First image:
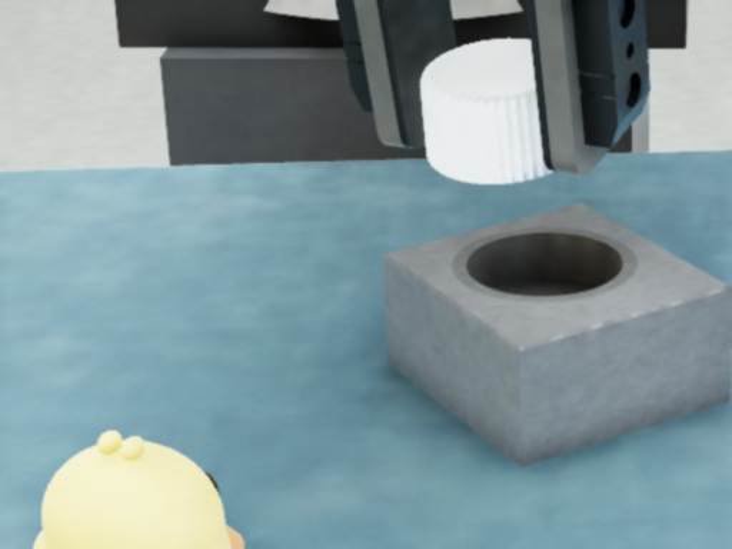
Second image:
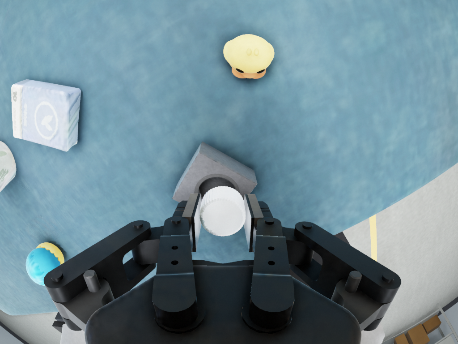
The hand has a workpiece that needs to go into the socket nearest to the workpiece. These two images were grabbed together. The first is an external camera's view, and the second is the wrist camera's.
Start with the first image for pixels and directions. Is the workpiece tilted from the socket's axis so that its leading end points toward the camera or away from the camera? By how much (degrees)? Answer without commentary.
Away, 6°
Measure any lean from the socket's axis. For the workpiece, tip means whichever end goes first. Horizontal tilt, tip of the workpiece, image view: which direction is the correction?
Left
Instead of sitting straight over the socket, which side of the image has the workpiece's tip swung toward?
Right
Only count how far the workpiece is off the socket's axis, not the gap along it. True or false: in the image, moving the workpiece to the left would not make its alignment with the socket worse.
False
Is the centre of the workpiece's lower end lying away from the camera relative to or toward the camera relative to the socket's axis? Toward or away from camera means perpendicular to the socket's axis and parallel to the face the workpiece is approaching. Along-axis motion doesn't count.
Toward
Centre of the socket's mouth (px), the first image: (544, 263)
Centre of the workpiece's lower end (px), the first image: (504, 148)
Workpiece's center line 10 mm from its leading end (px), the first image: (500, 101)
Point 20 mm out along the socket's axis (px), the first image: (542, 168)
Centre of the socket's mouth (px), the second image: (216, 194)
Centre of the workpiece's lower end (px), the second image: (222, 205)
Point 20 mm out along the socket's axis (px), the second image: (216, 208)
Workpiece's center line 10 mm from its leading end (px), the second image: (222, 212)
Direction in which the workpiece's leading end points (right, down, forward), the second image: [-0.02, -0.33, 0.94]
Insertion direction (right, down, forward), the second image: [-0.01, -0.44, 0.90]
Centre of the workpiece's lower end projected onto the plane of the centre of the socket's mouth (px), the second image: (222, 187)
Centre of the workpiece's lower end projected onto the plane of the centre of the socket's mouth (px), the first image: (508, 271)
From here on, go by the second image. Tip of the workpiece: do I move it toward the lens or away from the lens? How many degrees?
Toward the lens, 7°
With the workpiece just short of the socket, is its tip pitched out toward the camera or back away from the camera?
Back away from the camera
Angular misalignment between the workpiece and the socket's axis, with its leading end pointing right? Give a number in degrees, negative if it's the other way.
0
